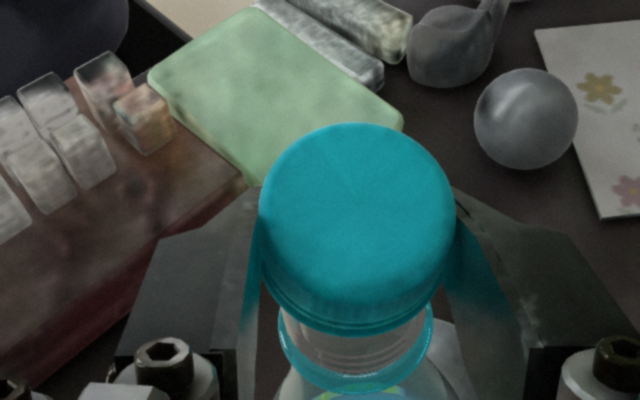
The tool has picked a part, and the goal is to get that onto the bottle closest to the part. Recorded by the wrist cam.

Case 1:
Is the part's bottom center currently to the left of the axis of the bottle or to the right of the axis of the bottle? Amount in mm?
0 mm
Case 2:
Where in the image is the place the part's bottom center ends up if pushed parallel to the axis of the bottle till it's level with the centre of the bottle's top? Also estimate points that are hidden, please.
[352, 263]
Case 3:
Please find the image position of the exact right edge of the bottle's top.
[421, 272]
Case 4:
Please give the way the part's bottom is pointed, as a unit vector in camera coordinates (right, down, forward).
[-0.02, 0.40, 0.92]
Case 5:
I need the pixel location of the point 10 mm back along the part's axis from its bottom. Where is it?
[355, 222]
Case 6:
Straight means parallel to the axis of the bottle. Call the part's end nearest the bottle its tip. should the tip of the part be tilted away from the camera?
no
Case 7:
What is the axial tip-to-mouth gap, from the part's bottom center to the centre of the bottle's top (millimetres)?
6
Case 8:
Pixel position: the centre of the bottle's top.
[351, 278]
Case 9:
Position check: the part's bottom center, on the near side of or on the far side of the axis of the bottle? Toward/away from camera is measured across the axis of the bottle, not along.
far side
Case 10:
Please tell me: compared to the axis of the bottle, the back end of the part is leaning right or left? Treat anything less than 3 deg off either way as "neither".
right
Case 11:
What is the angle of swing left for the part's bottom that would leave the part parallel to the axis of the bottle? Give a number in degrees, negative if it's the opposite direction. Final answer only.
-5
